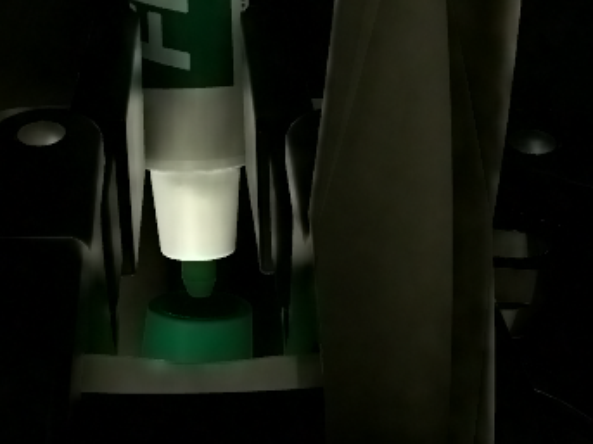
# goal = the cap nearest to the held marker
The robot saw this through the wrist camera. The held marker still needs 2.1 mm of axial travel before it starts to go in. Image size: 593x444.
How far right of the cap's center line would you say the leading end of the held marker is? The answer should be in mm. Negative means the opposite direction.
-0.1
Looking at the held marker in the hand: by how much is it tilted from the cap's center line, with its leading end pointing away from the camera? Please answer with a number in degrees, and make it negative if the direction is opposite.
1
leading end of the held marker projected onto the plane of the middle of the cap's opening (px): (199, 308)
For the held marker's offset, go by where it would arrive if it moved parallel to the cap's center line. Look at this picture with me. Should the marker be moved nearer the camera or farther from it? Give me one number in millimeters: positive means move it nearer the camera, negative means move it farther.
-2.0 mm
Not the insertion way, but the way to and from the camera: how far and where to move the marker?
2.0 mm farther from the camera
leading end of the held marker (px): (200, 295)
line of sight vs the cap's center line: 72°
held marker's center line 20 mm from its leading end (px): (194, 168)
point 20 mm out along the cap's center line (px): (206, 179)
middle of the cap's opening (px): (200, 304)
